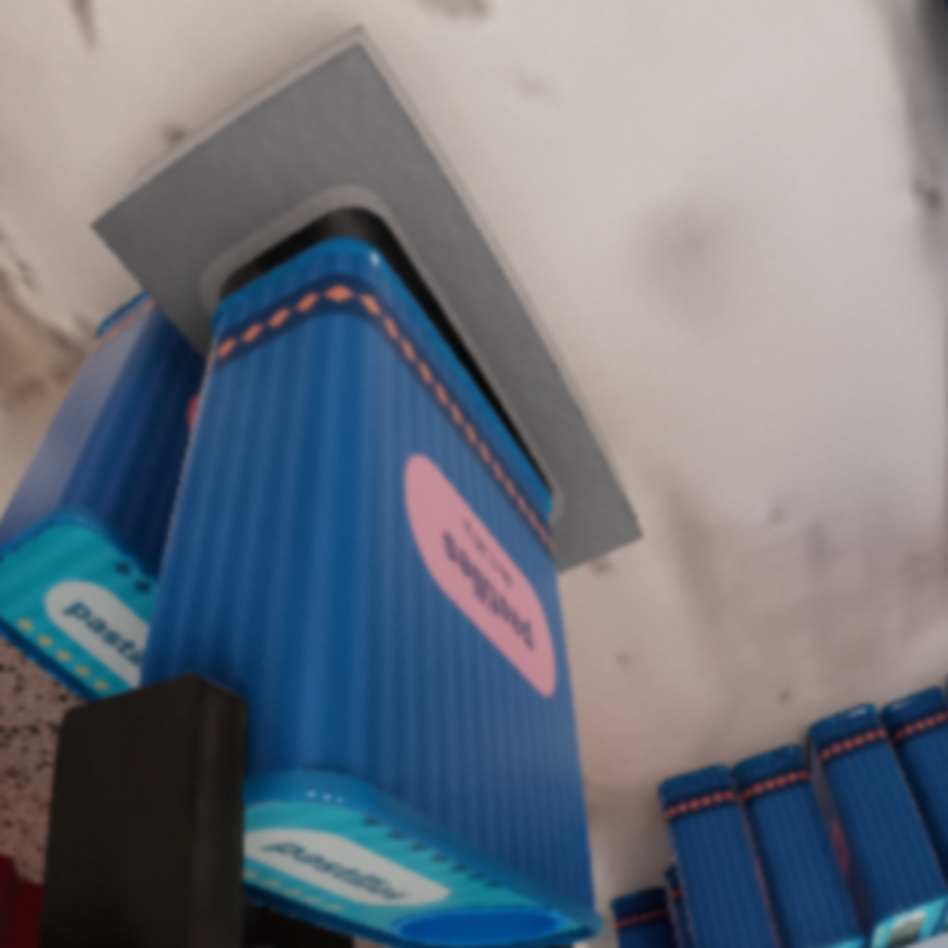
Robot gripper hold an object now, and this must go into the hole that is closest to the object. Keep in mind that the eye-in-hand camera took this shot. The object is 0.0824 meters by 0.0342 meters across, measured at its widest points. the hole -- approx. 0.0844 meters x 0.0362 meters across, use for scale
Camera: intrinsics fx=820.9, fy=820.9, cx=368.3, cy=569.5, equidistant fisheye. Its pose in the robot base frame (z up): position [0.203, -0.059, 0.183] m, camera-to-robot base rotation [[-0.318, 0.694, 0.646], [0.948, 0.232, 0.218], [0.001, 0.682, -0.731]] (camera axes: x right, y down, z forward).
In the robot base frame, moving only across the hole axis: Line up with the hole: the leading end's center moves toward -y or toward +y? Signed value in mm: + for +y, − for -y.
1
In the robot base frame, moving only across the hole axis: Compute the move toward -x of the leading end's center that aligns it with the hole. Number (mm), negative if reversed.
-1
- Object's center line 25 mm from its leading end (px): (400, 515)
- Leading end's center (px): (399, 418)
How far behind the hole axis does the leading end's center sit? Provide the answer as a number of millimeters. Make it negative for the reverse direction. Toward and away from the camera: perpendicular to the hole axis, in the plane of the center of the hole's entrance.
-2
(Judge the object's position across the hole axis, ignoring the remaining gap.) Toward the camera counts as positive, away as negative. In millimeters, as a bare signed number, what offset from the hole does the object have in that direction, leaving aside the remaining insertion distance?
2
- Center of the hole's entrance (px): (399, 406)
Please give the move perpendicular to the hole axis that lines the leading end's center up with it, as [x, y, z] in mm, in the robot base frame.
[1.3, 0.8, 0.0]
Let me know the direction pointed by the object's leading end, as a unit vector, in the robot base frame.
[-0.17, -0.04, -0.98]
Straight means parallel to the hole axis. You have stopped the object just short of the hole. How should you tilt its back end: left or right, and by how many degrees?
Right, 1.8°
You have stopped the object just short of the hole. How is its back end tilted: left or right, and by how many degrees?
Left, 1.8°
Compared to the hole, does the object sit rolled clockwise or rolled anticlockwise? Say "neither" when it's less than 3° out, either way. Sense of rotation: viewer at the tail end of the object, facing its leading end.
neither
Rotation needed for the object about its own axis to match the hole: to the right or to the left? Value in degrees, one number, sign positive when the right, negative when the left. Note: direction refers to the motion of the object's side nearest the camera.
0.5
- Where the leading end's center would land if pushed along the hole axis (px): (398, 399)
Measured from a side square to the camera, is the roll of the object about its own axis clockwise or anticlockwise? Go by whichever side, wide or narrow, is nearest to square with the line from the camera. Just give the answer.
Anticlockwise
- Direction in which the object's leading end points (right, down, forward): [0.02, -0.80, 0.60]
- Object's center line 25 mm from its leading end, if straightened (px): (404, 497)
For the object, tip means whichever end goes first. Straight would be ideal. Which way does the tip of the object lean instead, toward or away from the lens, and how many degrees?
Toward the lens, 9.8°
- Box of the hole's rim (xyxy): [218, 208, 549, 558]
